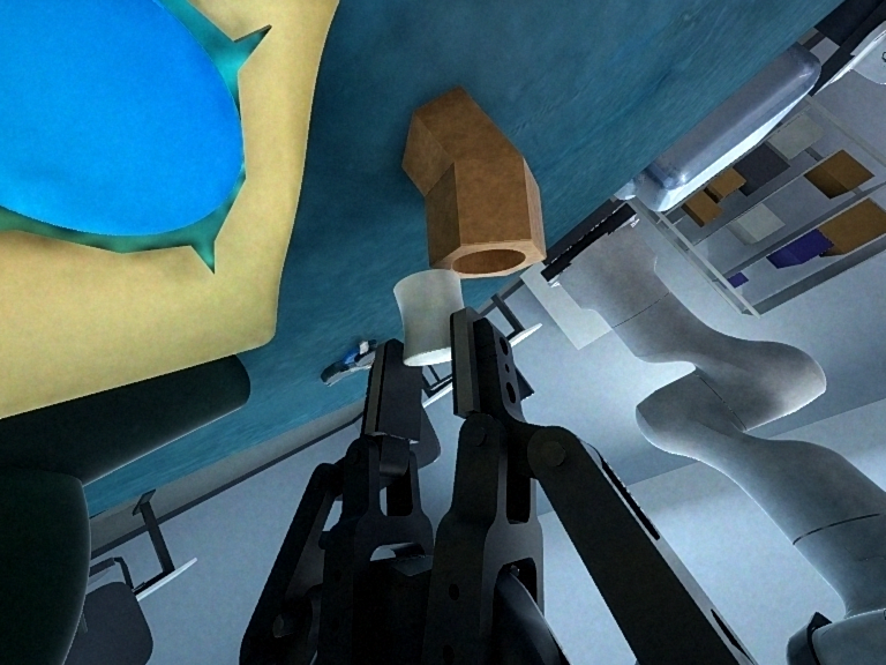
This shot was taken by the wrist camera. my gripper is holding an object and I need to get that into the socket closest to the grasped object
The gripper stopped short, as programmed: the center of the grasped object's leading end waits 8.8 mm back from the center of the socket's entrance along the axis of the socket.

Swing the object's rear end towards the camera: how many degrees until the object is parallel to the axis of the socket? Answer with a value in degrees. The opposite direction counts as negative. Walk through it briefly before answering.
If it were straight, the object would be seen about 75° from end-on
It's seen about 66° from end-on
Its rear end leans 75 - 66 = 9° towards the camera, so its leading end points away from the camera
Answer: -9

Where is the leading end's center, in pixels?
[427, 286]

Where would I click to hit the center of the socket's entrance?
[487, 263]

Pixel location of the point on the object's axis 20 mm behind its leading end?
[436, 330]

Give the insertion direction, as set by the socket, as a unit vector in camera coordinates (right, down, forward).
[-0.07, -0.99, 0.09]

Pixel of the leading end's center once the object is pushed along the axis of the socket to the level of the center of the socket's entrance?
[425, 265]

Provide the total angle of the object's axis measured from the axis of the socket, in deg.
12
